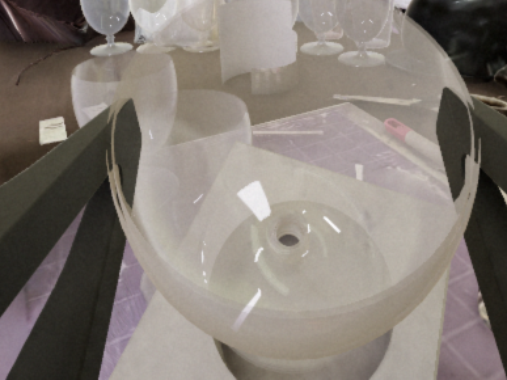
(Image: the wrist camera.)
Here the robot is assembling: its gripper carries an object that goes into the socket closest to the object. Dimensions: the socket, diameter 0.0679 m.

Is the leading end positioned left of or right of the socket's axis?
Left
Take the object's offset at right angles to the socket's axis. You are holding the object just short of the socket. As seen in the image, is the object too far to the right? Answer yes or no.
No
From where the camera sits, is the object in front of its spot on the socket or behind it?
behind
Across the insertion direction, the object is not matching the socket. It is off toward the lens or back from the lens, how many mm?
Back from the lens, 7.1 mm.
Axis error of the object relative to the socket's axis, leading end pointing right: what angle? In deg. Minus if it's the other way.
-3
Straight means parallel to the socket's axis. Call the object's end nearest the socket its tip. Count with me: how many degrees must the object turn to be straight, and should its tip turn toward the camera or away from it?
8 degrees, toward the camera.
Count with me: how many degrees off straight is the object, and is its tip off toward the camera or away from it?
8 degrees, away from the camera.
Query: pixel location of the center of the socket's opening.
[299, 289]
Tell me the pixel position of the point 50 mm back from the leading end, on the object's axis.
[289, 206]
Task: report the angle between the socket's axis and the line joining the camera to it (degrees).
19°
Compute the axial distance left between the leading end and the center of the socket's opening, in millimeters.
11.3 mm
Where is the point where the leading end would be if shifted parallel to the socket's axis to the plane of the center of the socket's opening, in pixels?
[290, 269]
